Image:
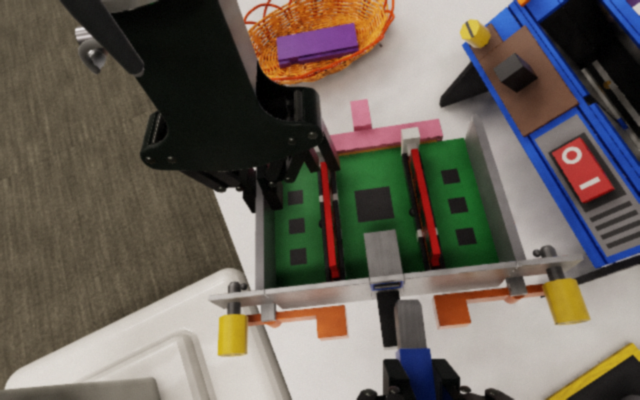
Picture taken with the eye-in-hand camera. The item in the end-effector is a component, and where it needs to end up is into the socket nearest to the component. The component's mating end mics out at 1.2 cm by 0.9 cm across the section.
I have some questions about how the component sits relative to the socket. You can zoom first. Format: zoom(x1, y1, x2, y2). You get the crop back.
zoom(320, 260, 460, 400)
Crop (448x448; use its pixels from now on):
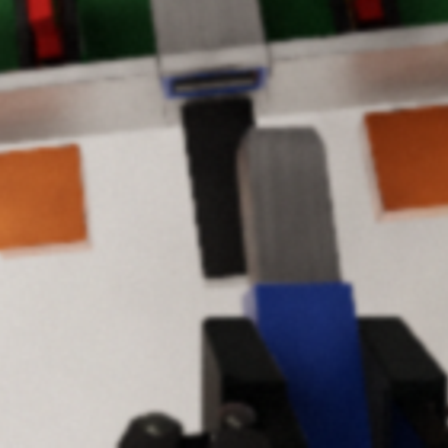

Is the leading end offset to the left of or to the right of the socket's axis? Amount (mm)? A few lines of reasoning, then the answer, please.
Leading end at [277, 131], socket at [215, 83]
Gap along the axis ≈ 9.1 mm
Pushed straight in, it lands at [268, 74]
Its miss has a component of 53.5 px right
Scale that way ≈ 6.35 px/mm
Offset = 53.5 / 6.35 = 8.4 mm
=> 8.4 mm right

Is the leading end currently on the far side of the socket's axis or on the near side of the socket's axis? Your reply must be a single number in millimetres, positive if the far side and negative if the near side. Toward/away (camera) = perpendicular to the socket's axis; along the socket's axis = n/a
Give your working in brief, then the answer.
Leading end at [277, 131], socket at [215, 83]
Gap along the axis ≈ 9.1 mm
Pushed straight in, it lands at [268, 74]
Its miss has a component of 3.4 px to the near side
Scale that way ≈ 1.58 px/mm
Offset = 3.4 / 1.58 = 2.2 mm
=> -2.2

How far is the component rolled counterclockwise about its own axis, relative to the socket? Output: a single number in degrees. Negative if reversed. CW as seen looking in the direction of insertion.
-9

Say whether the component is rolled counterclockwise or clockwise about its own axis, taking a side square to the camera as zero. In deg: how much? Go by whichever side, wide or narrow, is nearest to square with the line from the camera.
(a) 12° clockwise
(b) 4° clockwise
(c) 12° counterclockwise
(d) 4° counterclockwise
a
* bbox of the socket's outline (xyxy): [173, 71, 257, 95]
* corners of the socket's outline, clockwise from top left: [173, 79], [257, 71], [256, 87], [175, 95]
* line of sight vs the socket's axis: 76°
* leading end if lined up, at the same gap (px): [223, 140]
